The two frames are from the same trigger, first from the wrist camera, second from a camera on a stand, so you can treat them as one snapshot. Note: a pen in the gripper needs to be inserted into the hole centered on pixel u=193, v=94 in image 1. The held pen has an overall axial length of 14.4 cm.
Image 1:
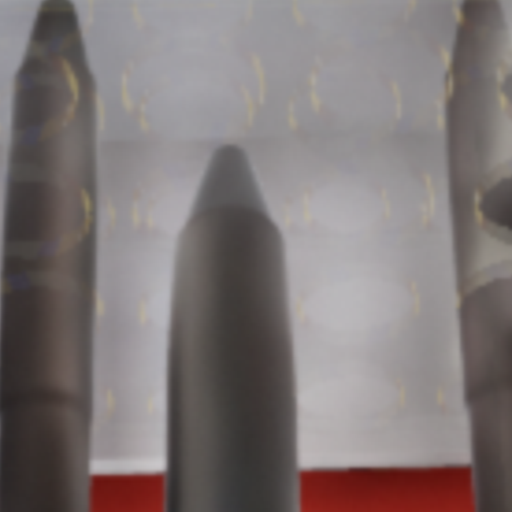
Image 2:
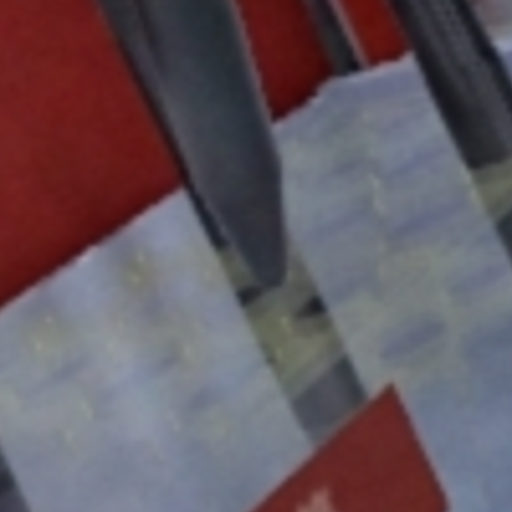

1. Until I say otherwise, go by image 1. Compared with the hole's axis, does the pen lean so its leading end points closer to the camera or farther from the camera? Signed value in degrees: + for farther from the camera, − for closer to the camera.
10
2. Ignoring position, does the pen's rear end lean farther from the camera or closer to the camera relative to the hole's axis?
closer
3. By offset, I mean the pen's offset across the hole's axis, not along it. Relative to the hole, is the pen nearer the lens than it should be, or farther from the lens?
Farther
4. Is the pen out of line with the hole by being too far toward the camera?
No
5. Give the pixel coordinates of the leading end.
(228, 153)
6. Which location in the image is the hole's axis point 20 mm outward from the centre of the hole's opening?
(197, 270)
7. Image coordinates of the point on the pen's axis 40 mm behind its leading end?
(232, 480)
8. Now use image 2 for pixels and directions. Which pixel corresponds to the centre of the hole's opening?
(331, 289)
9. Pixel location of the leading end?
(274, 284)
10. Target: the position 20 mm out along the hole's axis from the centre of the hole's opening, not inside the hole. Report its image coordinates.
(258, 129)
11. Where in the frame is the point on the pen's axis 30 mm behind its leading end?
(196, 40)
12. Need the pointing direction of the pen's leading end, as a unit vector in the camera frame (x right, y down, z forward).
[0.29, 0.94, 0.18]
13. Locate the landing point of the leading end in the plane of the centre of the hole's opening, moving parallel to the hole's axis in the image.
(283, 304)
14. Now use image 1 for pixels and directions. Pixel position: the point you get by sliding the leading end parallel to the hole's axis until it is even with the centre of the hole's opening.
(228, 133)
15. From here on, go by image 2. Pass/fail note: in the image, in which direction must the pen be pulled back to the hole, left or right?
Right
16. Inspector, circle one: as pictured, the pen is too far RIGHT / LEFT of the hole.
Left
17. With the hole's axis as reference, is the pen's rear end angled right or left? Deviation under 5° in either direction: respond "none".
right
